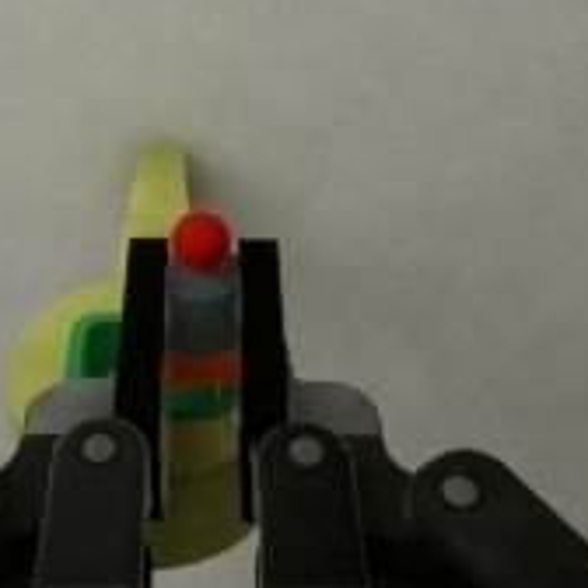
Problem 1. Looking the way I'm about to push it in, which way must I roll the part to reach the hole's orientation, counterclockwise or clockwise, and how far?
Clockwise, 5°.
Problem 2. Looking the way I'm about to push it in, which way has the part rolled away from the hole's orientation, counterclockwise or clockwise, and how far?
Counterclockwise, 5°.
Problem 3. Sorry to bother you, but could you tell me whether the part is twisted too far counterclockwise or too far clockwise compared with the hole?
Counterclockwise
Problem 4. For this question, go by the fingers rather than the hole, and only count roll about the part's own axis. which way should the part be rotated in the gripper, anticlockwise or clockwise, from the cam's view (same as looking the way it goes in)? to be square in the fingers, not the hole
clockwise
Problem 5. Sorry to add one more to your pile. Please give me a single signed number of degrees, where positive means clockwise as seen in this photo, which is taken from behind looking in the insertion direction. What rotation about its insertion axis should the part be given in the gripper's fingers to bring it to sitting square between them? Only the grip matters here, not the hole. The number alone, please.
6
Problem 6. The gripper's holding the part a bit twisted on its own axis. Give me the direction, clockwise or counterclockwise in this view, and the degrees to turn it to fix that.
Clockwise, 6°
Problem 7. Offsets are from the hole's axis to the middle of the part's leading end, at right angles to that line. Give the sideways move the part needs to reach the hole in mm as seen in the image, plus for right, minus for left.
-8.9 mm
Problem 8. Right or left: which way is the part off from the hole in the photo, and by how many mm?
Right, 8.9 mm
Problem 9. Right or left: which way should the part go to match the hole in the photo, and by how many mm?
Left, 8.9 mm
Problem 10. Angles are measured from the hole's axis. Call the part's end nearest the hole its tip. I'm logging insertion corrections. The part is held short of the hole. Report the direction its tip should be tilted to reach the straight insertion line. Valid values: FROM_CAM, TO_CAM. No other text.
TO_CAM
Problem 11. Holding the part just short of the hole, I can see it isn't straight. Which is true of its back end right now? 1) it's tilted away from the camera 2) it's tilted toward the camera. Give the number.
2
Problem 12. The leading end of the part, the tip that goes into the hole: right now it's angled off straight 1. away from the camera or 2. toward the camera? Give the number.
1
